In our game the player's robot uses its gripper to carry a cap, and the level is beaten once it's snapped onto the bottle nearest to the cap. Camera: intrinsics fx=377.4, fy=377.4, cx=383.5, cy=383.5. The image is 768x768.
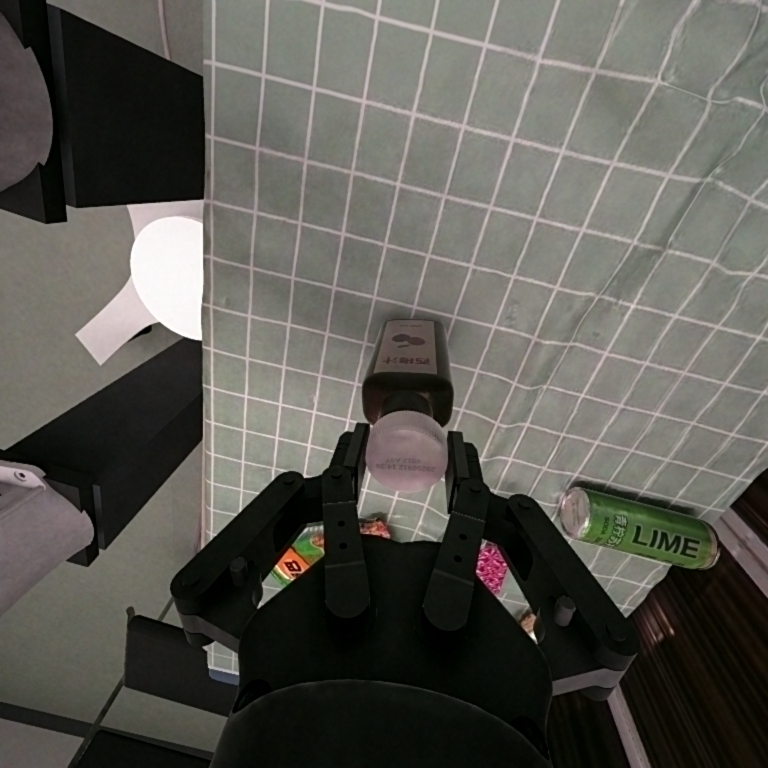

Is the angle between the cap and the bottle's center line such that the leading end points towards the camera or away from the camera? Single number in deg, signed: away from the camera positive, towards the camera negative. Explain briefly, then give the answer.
Leading end at [407, 443]
10 mm back along its center line: [406, 455]
If it were straight, that would be at [406, 455]
The difference has a component of 0.0 px towards the camera
At about 1.58 px/mm, that's 0.0 / 1.58 = 0.0 mm
Its back end leans asin(0.0 / 10) = 0° that way
=> 0

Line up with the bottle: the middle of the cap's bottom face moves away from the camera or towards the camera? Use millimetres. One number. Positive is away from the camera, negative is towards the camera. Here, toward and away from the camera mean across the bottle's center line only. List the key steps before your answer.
Leading end at [407, 443], bottle at [404, 433]
Gap along the axis ≈ 23.4 mm
Pushed straight on, it lands at [409, 419]
Its miss has a component of 14.1 px towards the camera
Scale that way ≈ 1.41 px/mm
Offset = 14.1 / 1.41 = 10.0 mm
=> 10.0
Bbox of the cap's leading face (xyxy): [368, 410, 447, 474]
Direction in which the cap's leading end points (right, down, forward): [0.10, -0.46, 0.88]
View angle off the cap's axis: 37°
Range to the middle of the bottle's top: 22.7 cm
